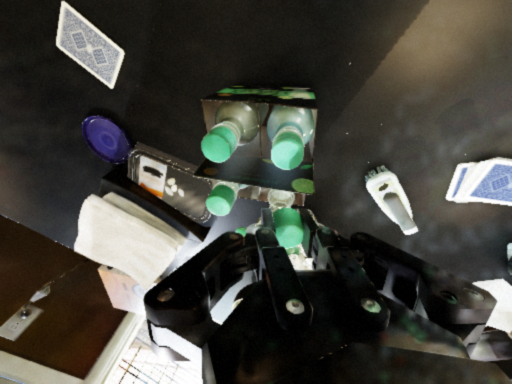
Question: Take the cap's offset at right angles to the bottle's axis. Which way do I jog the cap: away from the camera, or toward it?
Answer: away
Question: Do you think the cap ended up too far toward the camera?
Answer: Yes
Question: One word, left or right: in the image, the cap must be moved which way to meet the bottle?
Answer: left
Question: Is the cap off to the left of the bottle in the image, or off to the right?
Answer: It's off to the right.
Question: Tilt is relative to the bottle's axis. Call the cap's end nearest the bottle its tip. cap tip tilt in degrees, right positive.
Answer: -10
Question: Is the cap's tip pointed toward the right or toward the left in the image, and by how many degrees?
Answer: Toward the left, 10°
